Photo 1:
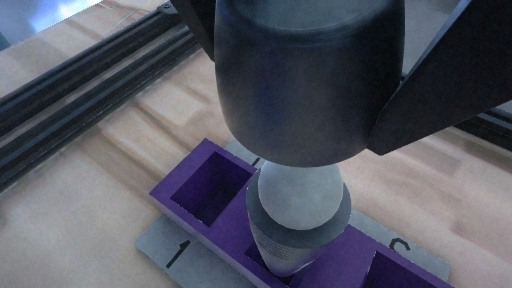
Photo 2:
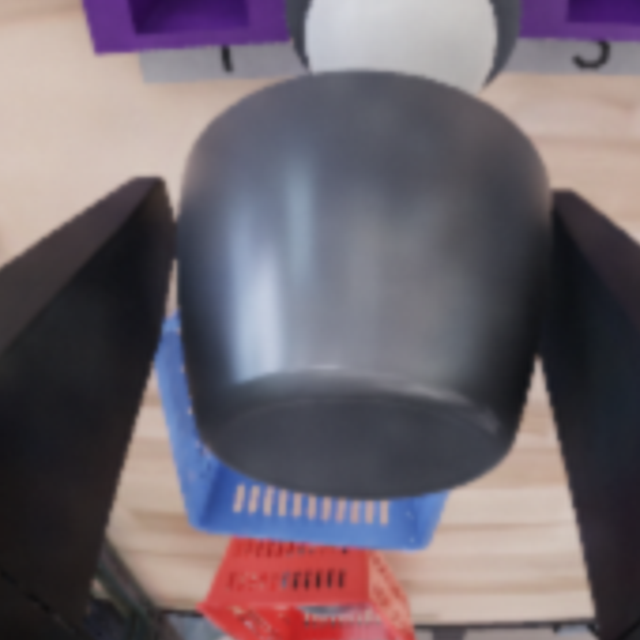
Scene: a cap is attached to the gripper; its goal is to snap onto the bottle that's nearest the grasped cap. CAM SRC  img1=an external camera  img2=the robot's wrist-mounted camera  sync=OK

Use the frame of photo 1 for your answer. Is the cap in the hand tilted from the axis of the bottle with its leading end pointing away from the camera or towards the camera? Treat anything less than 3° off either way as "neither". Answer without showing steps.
Away

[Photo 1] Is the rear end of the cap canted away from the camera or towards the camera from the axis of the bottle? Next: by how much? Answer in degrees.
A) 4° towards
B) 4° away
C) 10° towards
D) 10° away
C

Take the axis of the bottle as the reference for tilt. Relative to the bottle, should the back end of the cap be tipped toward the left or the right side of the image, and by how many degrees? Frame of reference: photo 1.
Toward the right side, 4 degrees

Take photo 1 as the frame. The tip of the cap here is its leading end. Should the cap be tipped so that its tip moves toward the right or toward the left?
Its tip should move toward the left.
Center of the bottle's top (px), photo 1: (304, 163)
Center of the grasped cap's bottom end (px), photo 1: (303, 89)
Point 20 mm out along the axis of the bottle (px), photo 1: (311, 127)
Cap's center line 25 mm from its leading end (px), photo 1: (305, 6)
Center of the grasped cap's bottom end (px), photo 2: (365, 213)
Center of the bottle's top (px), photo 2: (400, 79)
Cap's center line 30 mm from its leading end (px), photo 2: (356, 445)
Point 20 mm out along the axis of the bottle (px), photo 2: (399, 150)
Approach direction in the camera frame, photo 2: [0.04, -0.65, 0.76]
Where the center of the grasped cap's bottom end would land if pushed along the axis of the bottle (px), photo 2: (373, 81)
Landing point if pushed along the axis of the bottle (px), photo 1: (293, 158)
